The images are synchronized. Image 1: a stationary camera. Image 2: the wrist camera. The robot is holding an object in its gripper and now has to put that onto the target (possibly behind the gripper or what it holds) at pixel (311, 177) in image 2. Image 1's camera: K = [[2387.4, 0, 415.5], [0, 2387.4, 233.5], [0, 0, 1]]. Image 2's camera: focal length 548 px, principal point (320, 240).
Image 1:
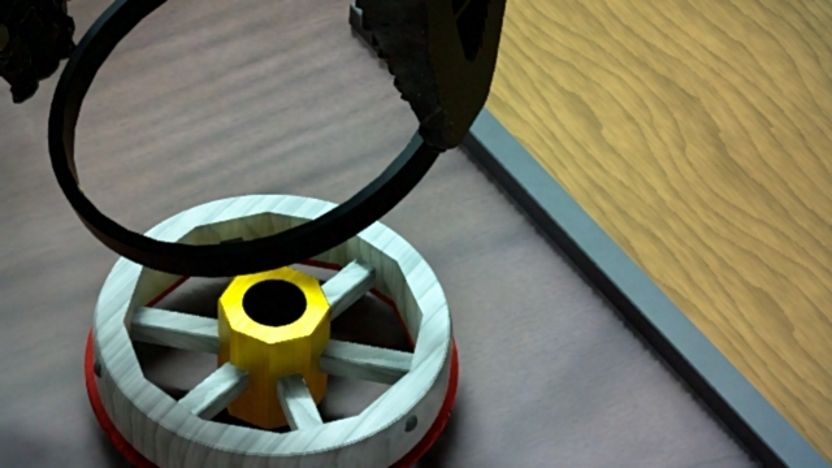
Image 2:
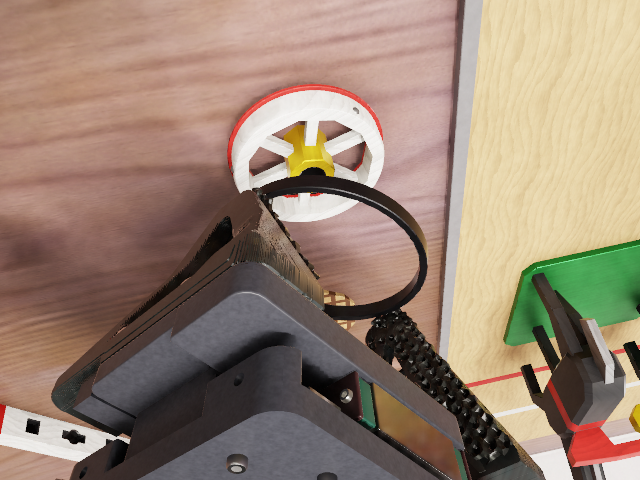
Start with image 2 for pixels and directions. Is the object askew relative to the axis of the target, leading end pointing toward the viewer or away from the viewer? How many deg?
5° away
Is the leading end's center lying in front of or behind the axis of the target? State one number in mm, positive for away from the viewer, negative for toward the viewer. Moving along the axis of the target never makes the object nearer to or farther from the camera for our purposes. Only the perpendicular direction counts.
-6
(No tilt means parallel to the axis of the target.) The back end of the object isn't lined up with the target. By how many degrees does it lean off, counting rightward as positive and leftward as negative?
-19°
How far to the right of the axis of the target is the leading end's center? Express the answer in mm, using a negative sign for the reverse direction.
-1
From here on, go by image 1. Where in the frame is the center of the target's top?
(273, 302)
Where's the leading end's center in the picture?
(260, 104)
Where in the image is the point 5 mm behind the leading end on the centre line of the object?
(251, 85)
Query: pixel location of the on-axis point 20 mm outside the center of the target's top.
(276, 225)
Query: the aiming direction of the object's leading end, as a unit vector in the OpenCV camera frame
[0.26, 0.59, 0.77]
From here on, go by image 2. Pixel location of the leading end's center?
(327, 250)
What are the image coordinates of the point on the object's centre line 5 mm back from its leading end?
(325, 260)
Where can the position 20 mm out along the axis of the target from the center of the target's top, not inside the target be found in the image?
(320, 211)
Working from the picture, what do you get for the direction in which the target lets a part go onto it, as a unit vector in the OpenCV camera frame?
[-0.17, -0.75, 0.64]
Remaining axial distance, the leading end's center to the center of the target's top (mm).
45 mm
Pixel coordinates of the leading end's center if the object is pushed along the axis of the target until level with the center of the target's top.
(308, 168)
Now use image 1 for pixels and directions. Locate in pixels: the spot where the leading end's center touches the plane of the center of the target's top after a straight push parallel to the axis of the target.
(254, 284)
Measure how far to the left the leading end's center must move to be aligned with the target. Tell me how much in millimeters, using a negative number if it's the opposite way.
-4
